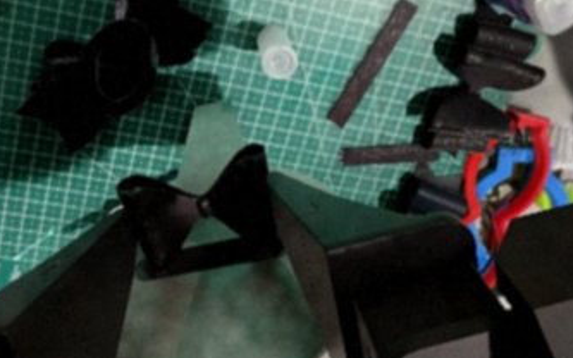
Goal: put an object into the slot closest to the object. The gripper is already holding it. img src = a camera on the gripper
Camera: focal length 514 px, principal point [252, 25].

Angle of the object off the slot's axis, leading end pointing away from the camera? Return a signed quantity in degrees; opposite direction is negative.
-3
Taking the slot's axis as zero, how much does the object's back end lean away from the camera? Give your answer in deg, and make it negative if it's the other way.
3
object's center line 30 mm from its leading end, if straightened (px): [196, 178]
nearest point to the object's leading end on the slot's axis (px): [214, 251]
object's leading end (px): [214, 251]
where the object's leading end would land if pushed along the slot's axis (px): [215, 255]
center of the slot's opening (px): [215, 255]
